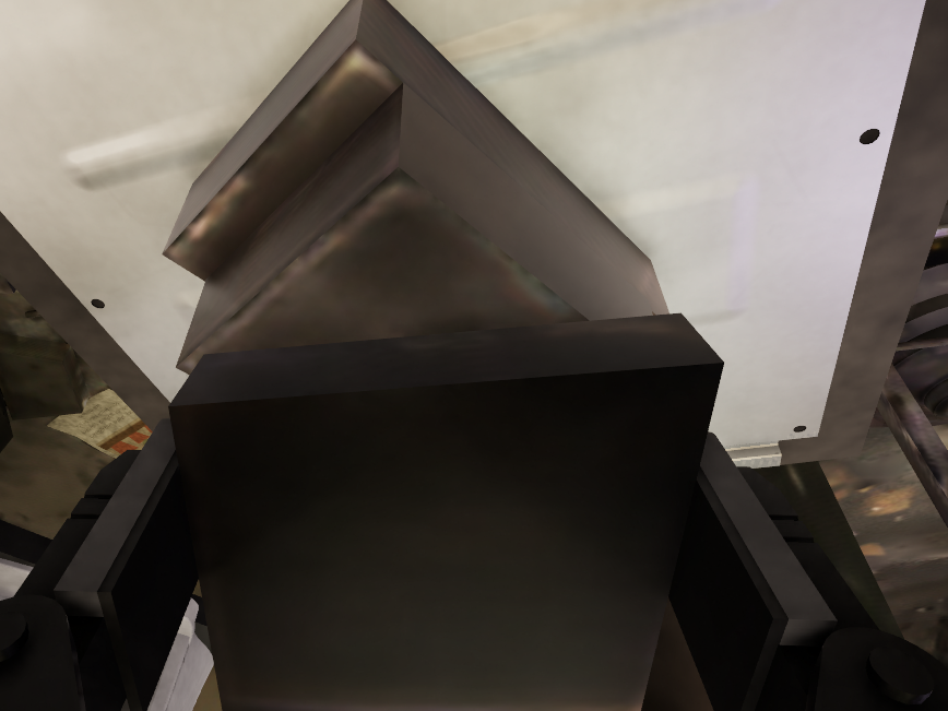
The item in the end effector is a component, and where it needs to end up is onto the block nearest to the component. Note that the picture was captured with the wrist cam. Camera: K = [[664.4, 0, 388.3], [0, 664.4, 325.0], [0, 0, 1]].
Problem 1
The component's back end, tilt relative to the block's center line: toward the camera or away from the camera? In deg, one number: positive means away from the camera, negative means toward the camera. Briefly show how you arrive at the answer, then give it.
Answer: If it were straight, the component would be seen about 64° from end-on
It's seen about 42° from end-on
Its back end leans 64 - 42 = 22° toward the camera, so its leading end points away from the camera
Answer: -22

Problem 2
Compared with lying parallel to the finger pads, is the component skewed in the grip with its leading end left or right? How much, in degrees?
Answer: 0°

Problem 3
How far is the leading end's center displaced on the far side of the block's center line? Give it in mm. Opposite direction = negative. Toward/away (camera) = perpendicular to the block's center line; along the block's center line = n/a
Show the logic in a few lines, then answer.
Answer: Leading end at (431, 538), block at (433, 386)
Gap along the axis ≈ 40.1 mm
Pushed straight on, it lands at (430, 366)
Its miss has a component of 19.9 px toward the camera
Scale that way ≈ 2.86 px/mm
Offset = 19.9 / 2.86 = 7.0 mm
Answer: -7.0

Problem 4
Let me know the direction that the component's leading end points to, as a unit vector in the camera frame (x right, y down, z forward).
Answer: [0.06, -0.41, 0.91]

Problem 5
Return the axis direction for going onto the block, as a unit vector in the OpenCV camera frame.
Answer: [0.04, -0.72, 0.69]

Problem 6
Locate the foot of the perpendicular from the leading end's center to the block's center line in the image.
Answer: (434, 556)

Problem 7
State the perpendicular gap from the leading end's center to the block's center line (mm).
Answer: 7.0
